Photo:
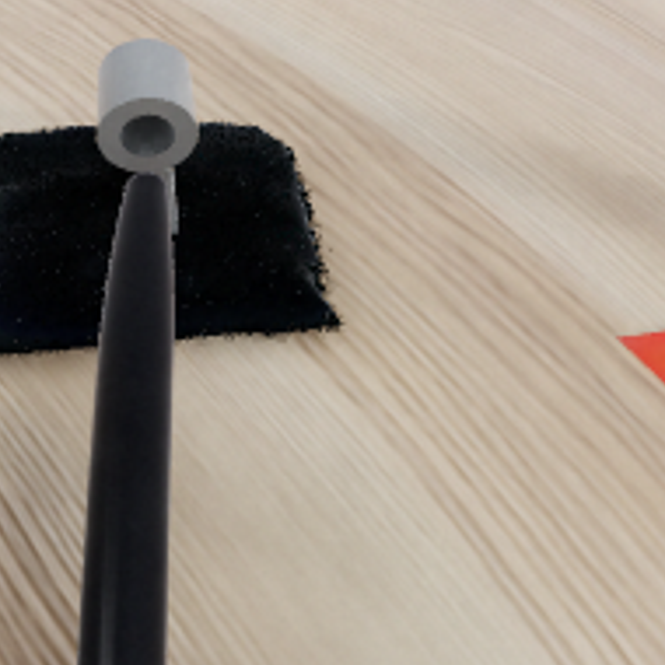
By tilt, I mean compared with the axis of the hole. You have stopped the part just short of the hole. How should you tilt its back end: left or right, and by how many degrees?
Right, 4°

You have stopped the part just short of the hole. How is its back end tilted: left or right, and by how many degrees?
Left, 4°

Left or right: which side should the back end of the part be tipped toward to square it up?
Right

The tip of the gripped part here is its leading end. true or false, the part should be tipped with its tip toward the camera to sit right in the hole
false

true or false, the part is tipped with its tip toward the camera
true

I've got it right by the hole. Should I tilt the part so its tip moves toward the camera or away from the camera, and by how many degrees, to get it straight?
Tip away from the camera, 4°
